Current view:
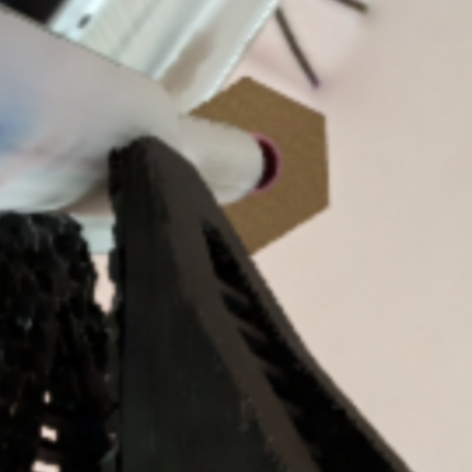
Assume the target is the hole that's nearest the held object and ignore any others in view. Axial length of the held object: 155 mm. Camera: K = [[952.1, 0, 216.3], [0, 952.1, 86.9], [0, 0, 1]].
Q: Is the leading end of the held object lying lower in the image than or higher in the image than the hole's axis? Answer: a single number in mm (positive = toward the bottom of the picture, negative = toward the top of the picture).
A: +1.2
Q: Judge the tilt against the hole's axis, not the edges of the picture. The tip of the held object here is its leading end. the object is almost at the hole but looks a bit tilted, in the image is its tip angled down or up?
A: its tip is angled down.
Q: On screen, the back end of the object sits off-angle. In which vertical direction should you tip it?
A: Down
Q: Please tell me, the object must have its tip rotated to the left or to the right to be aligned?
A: To the left.
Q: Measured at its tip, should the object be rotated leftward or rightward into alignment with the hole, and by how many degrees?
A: Leftward, 14°
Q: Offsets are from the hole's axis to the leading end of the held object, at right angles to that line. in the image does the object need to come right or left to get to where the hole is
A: left
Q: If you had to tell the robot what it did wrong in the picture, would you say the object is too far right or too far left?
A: I'd say it's too far right.
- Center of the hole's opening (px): (249, 164)
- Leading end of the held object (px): (224, 165)
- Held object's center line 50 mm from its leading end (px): (111, 135)
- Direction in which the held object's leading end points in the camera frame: [0.36, 0.17, 0.92]
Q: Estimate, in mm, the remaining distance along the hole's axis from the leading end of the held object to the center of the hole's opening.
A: Unclear when looking along the axis: roughly 127 to 161 mm. A side view would settle it.
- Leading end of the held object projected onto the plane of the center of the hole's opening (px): (269, 167)
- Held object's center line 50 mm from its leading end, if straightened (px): (187, 162)
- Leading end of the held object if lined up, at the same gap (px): (189, 159)
